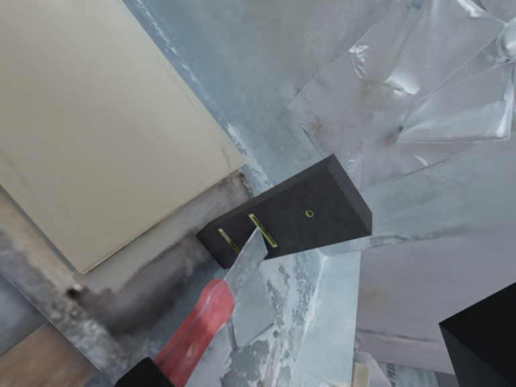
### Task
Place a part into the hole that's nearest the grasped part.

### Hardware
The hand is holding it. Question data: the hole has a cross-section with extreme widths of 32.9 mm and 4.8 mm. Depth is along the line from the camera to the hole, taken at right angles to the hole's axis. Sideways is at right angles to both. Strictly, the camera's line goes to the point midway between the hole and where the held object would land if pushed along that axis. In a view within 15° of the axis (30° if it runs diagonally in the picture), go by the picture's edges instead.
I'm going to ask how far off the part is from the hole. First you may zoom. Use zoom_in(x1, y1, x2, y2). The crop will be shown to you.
zoom_in(150, 180, 340, 370)
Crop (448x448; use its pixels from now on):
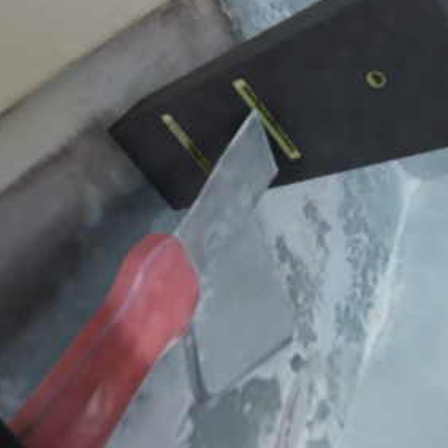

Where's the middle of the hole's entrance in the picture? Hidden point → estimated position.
[267, 120]

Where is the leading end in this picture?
[266, 139]

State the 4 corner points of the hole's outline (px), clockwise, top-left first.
[237, 88], [245, 84], [296, 151], [287, 153]

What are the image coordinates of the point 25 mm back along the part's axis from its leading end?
[234, 188]

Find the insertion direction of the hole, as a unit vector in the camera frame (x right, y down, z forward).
[0.45, -0.48, 0.76]

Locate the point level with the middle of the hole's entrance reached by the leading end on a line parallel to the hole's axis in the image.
[273, 130]

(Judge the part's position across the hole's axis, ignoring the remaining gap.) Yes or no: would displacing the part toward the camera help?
Yes

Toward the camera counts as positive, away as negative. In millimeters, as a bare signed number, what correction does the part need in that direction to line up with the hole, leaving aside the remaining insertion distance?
3

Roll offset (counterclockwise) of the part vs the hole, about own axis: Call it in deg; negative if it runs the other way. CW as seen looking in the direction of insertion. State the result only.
-22

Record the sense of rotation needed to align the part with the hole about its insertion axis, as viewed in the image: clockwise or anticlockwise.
anticlockwise

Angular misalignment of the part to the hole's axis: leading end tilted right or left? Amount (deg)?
1° right
